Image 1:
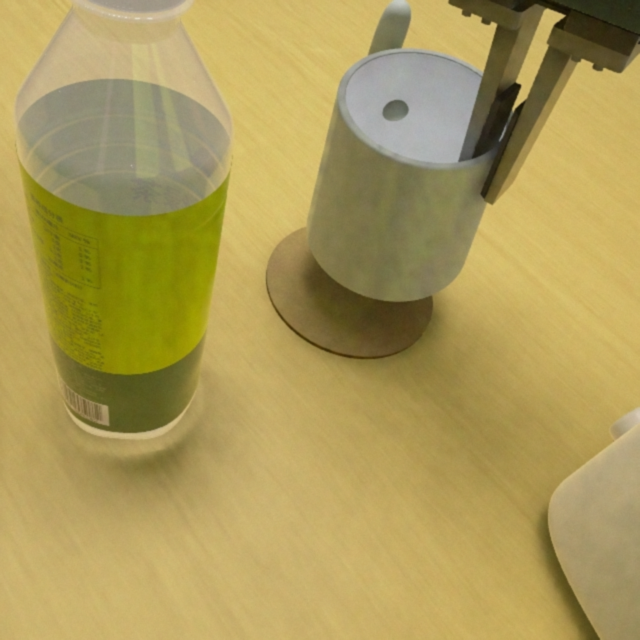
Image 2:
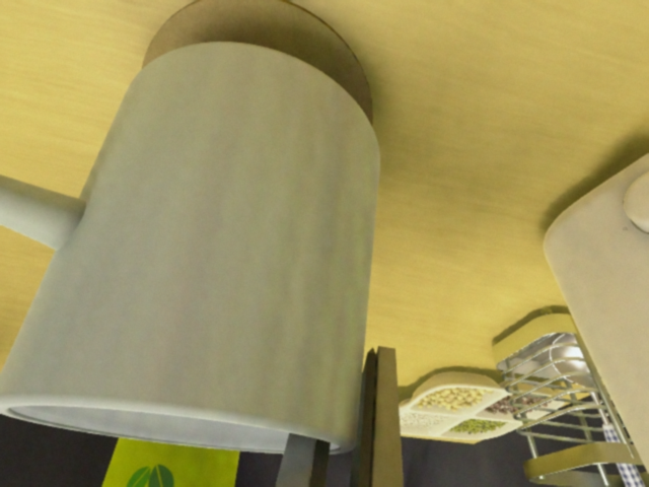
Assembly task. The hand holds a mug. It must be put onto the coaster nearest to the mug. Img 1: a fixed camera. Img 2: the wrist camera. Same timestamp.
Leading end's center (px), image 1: (386, 235)
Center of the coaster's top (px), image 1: (351, 284)
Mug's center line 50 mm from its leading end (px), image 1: (406, 169)
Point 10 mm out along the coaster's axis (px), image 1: (356, 273)
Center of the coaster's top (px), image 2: (259, 124)
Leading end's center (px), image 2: (255, 161)
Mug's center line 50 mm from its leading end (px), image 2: (225, 285)
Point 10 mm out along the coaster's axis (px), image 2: (256, 137)
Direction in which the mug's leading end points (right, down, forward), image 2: [0.08, -0.84, 0.54]
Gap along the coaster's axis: 38.7 mm
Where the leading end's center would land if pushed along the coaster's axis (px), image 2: (269, 105)
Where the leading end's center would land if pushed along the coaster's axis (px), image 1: (367, 280)
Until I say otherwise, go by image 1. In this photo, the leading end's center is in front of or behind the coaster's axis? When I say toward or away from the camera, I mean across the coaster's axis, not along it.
Behind
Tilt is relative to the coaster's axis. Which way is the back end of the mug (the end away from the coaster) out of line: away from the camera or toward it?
Toward it
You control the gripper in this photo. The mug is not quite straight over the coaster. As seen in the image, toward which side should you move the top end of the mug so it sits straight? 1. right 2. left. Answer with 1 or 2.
1
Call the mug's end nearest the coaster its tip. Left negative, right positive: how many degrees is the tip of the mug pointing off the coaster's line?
5°
